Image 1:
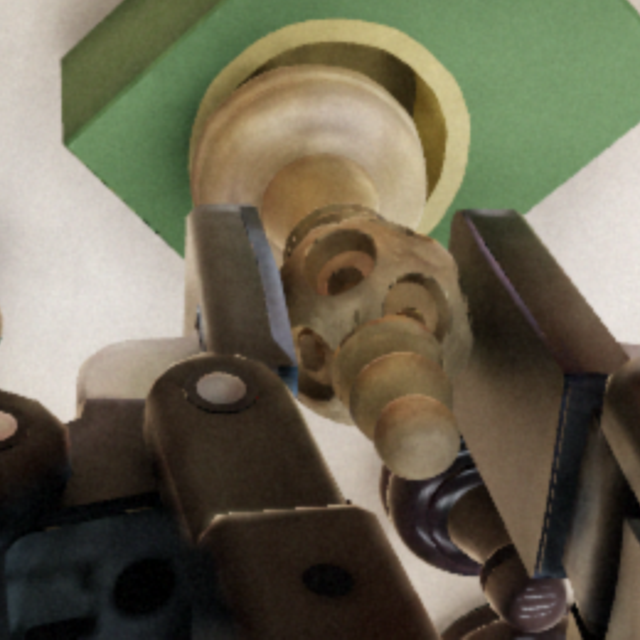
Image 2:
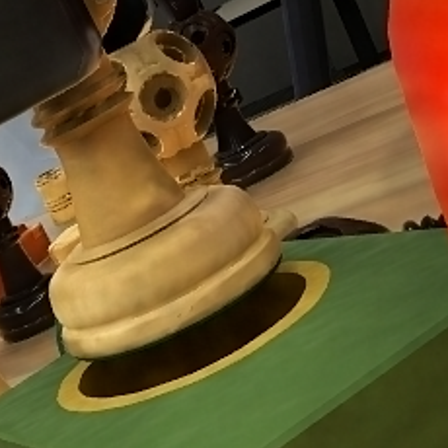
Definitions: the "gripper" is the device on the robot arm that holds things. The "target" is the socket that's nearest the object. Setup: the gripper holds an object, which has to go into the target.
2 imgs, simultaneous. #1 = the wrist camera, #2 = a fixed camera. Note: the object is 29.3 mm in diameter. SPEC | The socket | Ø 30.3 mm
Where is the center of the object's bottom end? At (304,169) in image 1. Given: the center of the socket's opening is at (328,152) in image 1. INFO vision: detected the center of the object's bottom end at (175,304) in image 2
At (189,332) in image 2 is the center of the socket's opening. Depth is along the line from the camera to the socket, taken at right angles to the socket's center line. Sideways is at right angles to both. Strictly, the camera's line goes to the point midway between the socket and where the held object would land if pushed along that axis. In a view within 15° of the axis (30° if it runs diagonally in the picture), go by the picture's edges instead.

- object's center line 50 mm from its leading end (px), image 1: (383,367)
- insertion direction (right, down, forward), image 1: [0.00, -0.40, 0.92]
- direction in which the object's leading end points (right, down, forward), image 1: [0.00, -0.40, 0.91]
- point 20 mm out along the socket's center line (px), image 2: (117,187)
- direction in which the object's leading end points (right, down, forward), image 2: [0.47, 0.85, 0.23]
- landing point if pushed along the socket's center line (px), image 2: (185,325)
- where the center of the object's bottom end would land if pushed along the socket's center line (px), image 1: (300,160)
